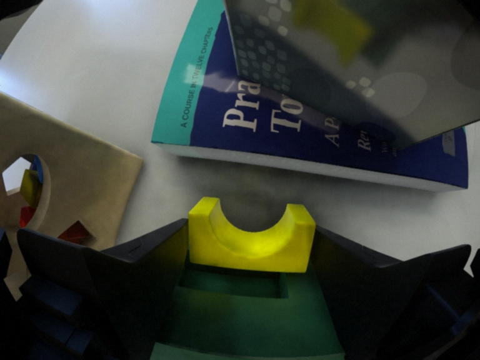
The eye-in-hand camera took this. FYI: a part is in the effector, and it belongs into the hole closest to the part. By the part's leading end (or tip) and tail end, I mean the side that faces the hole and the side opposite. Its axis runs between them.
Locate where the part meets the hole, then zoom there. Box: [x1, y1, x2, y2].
[150, 120, 390, 360]
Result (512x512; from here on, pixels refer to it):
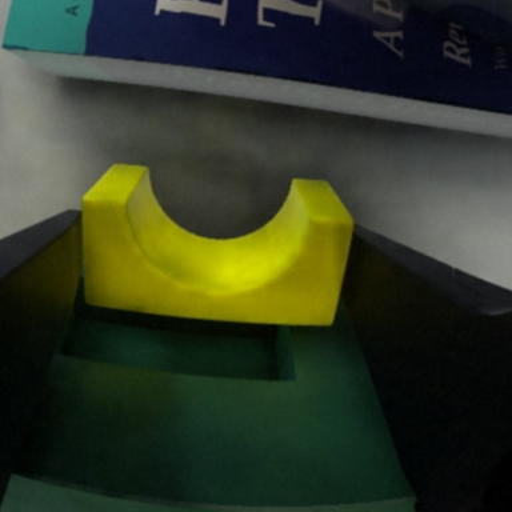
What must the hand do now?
Tilt the part's tail end 6.7° toward the camera, pivoting on its leading end. Move the part 10.1 mm left and 9.4 mm toward the camera. Then slide it straight in.
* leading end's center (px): (210, 289)
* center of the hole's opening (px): (168, 326)
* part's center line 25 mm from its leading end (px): (218, 201)
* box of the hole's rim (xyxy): [30, 274, 296, 381]
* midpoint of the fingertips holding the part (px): (205, 239)
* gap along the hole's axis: 5.6 mm
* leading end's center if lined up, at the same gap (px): (169, 309)
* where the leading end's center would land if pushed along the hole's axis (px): (209, 305)
